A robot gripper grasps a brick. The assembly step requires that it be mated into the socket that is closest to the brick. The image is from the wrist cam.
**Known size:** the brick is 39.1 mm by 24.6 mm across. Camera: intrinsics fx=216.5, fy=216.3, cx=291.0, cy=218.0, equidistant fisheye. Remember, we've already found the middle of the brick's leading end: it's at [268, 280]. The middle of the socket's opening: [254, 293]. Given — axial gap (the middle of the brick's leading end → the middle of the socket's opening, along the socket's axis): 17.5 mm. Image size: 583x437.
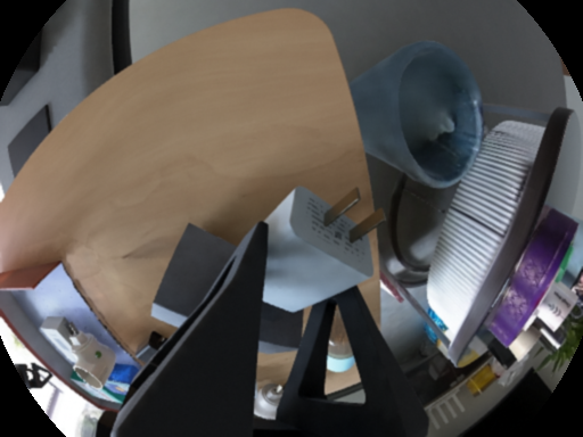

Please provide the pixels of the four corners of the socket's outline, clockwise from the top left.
[227, 261], [286, 285], [281, 324], [215, 302]
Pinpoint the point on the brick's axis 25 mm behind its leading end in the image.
[298, 259]
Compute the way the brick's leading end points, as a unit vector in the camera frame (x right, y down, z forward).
[-0.58, 0.54, 0.61]
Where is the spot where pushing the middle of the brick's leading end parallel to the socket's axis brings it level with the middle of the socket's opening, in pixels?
[252, 290]
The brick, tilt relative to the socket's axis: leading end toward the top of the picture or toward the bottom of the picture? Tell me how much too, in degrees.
0 deg
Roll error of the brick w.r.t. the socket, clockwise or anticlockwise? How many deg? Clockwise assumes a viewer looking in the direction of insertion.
3 deg clockwise
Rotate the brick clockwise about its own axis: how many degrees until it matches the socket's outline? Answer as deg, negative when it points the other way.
-3
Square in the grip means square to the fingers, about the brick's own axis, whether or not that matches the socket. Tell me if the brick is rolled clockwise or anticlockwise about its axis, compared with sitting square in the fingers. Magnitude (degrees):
1 deg clockwise
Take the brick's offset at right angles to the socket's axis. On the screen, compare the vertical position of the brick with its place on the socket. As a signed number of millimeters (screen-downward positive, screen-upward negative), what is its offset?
-2.2 mm
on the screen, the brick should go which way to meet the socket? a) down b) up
a
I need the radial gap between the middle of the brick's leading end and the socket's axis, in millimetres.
2.3
